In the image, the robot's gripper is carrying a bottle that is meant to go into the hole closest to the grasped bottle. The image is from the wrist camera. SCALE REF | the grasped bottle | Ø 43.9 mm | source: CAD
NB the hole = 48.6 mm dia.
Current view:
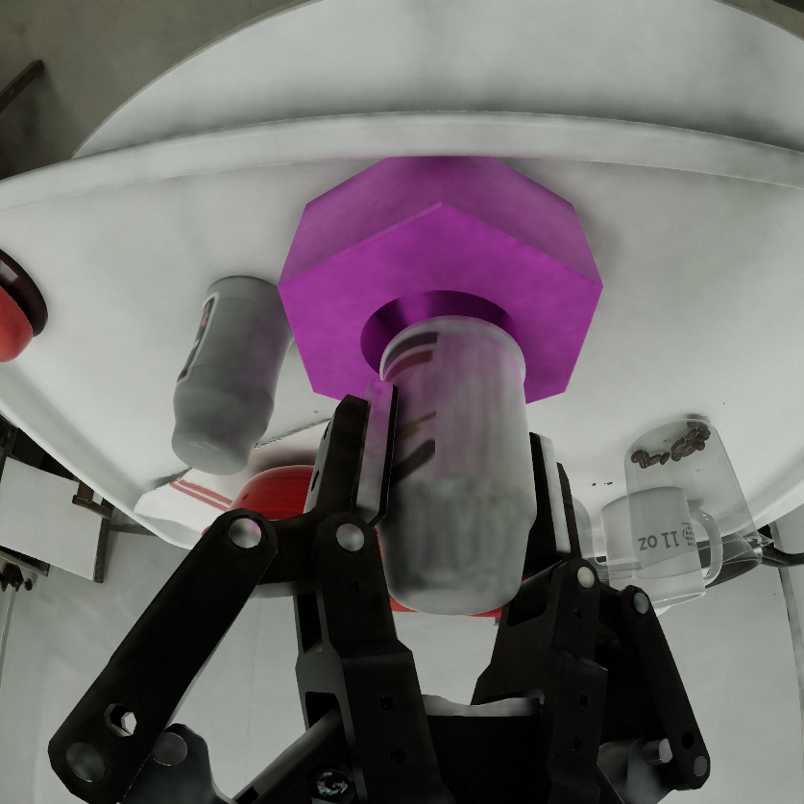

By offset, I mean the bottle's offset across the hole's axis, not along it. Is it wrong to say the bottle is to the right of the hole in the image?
No
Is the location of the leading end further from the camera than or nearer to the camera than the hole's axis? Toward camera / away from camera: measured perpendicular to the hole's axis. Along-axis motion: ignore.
further
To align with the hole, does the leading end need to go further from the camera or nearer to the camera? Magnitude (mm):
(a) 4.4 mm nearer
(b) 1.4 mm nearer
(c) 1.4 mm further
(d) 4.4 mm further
a
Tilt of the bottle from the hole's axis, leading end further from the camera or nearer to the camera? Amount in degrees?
further, 9°
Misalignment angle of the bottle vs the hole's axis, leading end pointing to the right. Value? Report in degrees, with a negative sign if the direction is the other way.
1
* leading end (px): [452, 370]
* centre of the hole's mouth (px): [440, 348]
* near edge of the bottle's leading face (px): [452, 313]
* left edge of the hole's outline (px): [361, 349]
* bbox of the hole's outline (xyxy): [360, 290, 519, 392]
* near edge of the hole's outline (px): [438, 290]
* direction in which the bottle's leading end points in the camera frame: [0.03, -0.64, 0.77]
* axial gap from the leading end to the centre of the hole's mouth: 5.3 mm
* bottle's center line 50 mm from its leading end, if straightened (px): [456, 530]
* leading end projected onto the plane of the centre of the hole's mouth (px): [452, 356]
